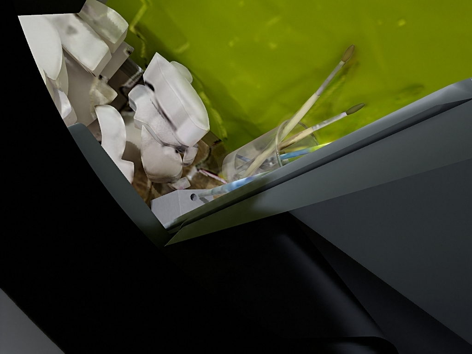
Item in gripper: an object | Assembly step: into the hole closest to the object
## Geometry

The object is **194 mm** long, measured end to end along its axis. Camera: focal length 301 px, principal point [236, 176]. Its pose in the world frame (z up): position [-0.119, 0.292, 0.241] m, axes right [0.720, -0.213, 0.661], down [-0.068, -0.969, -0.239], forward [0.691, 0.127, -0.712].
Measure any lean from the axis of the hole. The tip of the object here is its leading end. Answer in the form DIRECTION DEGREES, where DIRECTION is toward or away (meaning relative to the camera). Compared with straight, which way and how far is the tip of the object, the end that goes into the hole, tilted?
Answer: away 17
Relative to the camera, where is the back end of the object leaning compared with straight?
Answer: Toward the camera
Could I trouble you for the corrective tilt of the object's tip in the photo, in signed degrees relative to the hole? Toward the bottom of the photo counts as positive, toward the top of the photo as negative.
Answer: +2°
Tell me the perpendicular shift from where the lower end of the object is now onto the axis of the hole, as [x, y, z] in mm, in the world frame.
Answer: [-4.1, -0.6, 0.0]
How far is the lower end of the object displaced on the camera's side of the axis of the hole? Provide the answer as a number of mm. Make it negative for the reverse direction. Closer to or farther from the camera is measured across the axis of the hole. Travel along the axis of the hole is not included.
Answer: -4.2
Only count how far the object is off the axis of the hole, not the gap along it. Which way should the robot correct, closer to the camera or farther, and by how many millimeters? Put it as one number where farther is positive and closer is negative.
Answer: -4.2 mm
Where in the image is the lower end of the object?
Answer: [200, 195]
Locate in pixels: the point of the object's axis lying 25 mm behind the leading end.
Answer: [212, 192]
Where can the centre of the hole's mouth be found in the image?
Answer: [193, 197]
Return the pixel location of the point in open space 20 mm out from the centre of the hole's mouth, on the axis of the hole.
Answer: [208, 192]
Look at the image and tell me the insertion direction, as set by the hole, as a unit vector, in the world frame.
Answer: [0.00, 0.00, -1.00]
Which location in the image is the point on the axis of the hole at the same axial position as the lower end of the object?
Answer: [196, 196]
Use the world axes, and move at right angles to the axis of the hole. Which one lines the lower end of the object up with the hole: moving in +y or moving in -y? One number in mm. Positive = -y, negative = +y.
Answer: 0.6
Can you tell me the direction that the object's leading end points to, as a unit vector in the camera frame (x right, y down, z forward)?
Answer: [-0.44, 0.13, 0.89]
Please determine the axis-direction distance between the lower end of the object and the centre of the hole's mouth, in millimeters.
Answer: 3.4
